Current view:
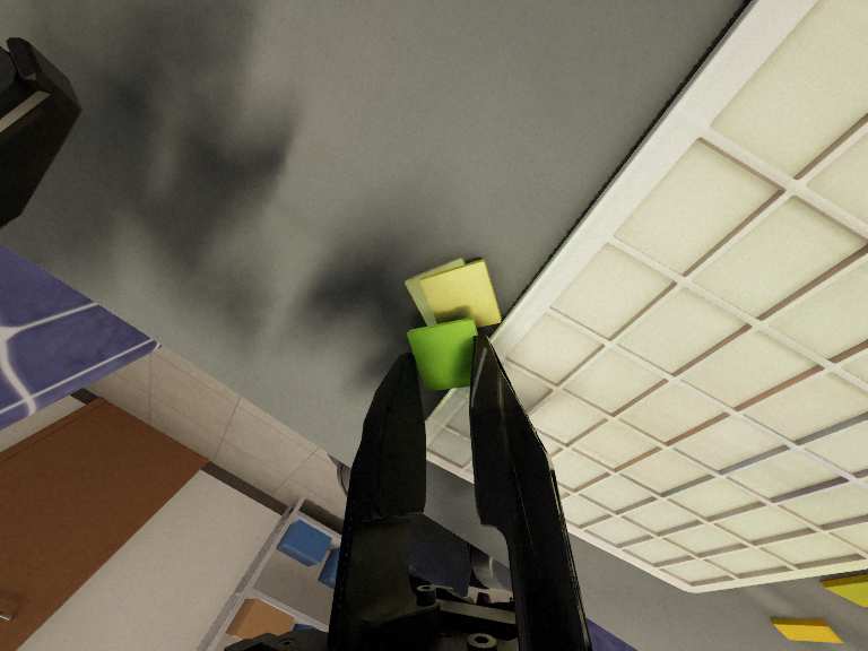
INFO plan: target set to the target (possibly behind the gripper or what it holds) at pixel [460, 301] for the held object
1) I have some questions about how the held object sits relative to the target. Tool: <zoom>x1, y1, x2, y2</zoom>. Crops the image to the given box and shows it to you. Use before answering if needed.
<zoom>320, 220, 570, 470</zoom>
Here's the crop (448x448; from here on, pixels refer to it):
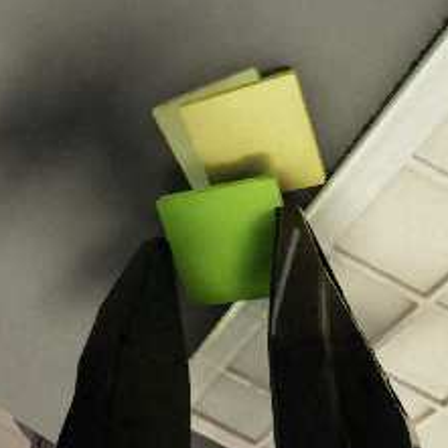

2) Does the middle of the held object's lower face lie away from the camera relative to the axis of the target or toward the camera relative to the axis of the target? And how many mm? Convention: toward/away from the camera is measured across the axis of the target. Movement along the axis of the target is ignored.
away, 17 mm

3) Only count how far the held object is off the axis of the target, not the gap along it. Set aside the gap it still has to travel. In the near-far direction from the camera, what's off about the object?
It's too far from the camera.

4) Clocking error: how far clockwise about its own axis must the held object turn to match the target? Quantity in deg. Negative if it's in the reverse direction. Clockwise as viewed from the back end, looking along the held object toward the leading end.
-1

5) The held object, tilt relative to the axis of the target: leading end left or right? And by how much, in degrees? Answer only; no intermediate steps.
right, 5 degrees

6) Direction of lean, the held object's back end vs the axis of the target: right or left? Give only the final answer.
left

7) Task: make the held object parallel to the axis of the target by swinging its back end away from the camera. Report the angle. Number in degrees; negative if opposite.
+11

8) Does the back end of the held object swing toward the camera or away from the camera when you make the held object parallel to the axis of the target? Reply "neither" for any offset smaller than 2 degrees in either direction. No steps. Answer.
away

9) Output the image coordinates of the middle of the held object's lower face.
[231, 241]

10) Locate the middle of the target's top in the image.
[252, 146]

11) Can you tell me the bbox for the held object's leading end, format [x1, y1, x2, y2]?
[160, 172, 304, 300]

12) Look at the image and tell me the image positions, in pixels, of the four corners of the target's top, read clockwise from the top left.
[176, 107], [294, 71], [326, 184], [218, 206]

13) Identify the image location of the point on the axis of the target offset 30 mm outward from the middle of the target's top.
[227, 221]

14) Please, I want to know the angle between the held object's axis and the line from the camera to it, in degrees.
28 degrees

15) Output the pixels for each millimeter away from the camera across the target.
4.0

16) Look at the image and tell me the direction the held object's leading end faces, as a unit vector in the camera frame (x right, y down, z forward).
[0.27, -0.31, 0.91]

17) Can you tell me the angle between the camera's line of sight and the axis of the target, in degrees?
26 degrees

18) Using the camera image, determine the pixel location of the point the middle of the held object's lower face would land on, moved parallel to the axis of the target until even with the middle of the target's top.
[241, 209]

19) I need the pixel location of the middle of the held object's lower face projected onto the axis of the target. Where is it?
[243, 173]
